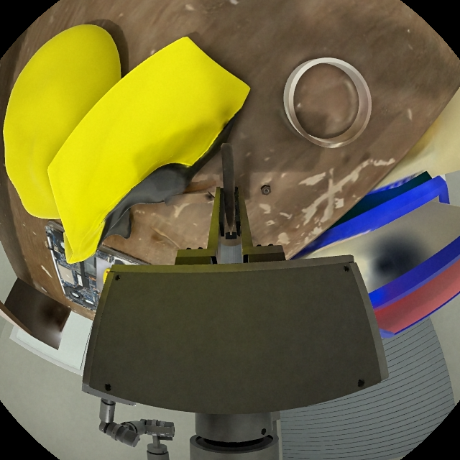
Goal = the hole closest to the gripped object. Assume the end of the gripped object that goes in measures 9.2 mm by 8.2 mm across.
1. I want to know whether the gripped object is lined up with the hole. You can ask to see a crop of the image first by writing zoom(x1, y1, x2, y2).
zoom(190, 180, 290, 280)
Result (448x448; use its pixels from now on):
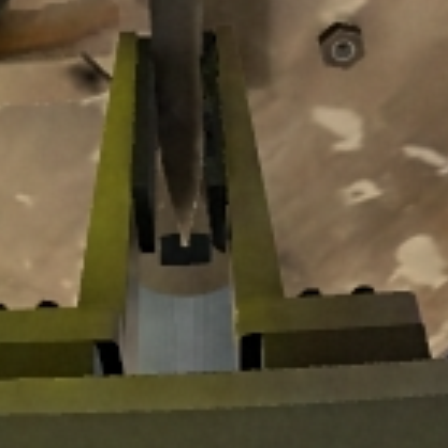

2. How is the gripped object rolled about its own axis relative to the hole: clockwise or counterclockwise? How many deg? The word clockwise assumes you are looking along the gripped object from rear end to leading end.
Can't tell exactly from this view: somewhere between 38 deg clockwise and 6 deg clockwise. I'd look again from closer, or from another side.

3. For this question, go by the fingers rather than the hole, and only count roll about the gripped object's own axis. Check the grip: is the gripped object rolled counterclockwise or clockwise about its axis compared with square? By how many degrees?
Hard to tell from this view: somewhere between 36 deg clockwise and 4 deg clockwise. A closer look or another angle would help.

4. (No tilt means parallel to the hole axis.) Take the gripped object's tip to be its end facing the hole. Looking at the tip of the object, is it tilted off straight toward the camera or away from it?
Away

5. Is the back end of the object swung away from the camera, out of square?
No

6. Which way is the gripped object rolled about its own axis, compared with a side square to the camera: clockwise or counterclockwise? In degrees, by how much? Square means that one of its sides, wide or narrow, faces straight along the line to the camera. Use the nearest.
Can't tell exactly from this view: probably between 28 deg clockwise and 4 deg counterclockwise. A closer look or another angle would help.
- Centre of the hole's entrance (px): (185, 248)
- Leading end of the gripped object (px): (187, 235)
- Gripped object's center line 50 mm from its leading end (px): (179, 78)
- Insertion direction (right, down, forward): [0.03, 0.74, 0.67]
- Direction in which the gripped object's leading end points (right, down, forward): [0.04, 0.71, 0.70]
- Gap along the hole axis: 5.1 mm
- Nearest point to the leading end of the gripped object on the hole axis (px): (185, 234)
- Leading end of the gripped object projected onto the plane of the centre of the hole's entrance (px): (188, 249)
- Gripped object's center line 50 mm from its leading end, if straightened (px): (182, 73)
